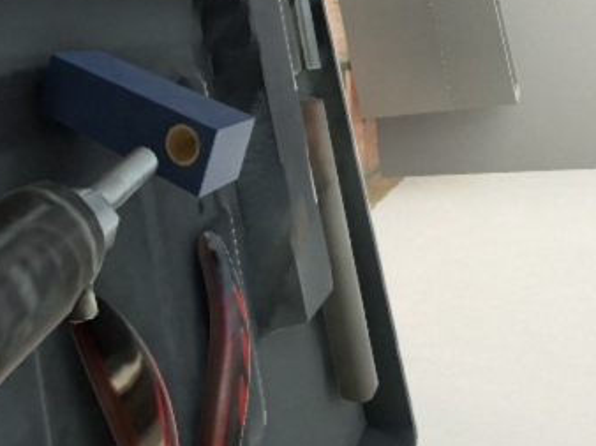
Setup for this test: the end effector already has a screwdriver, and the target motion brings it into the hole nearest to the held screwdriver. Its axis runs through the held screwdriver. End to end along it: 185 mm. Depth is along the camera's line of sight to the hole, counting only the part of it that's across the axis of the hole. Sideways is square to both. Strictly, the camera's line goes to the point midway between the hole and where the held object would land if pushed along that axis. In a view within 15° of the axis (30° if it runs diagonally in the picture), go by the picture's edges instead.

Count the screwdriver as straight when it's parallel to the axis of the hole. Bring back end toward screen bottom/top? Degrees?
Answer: Toward screen top, 13.3°
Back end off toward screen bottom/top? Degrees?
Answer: Toward screen bottom, 13.3°
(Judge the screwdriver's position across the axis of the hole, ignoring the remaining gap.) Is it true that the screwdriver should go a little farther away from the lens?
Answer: No
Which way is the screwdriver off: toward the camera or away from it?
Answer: Away from the camera, 2.3 mm.
